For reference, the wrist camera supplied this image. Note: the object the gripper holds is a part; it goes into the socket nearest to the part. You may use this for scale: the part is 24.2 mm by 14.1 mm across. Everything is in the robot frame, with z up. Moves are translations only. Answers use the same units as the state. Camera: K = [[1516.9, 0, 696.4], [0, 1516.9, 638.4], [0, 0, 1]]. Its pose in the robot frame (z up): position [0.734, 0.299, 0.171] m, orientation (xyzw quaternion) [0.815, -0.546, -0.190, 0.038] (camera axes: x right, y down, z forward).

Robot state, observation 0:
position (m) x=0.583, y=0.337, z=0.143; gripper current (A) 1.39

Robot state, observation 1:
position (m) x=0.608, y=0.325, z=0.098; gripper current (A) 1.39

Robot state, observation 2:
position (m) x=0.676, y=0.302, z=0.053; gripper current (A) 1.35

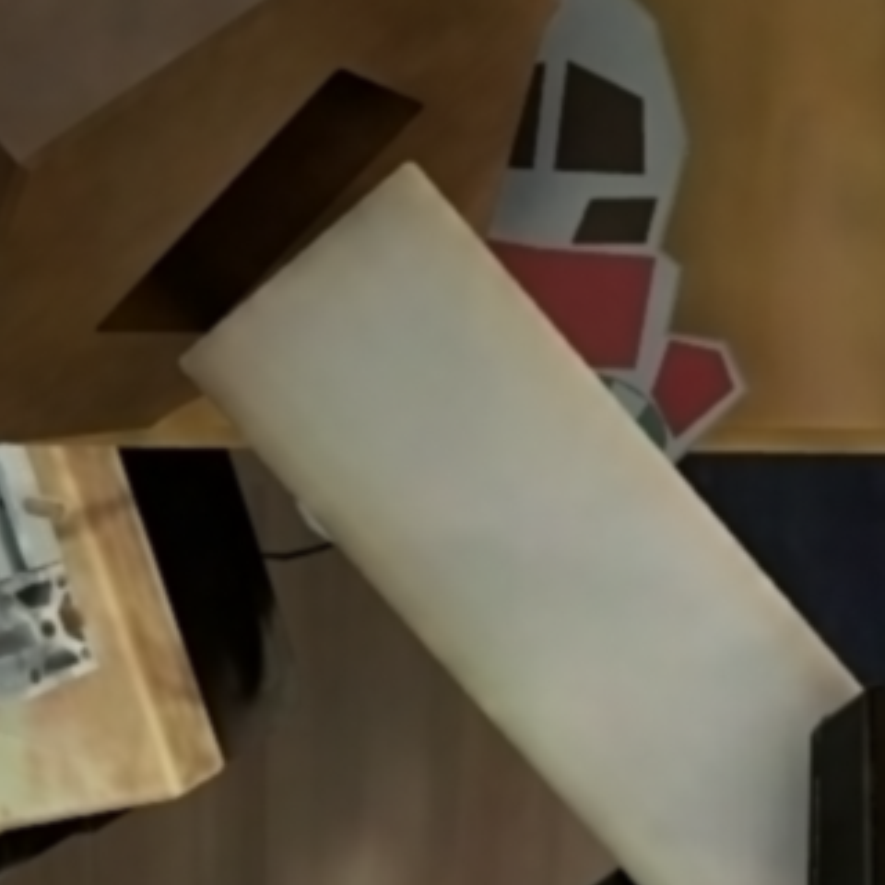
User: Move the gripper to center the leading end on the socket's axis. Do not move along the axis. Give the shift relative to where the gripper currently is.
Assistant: x=0.001, y=0.000, z=0.000
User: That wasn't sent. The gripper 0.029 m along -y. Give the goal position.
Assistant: x=0.676, y=0.273, z=0.053
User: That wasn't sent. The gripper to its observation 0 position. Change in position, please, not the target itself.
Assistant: x=-0.093, y=0.035, z=0.090
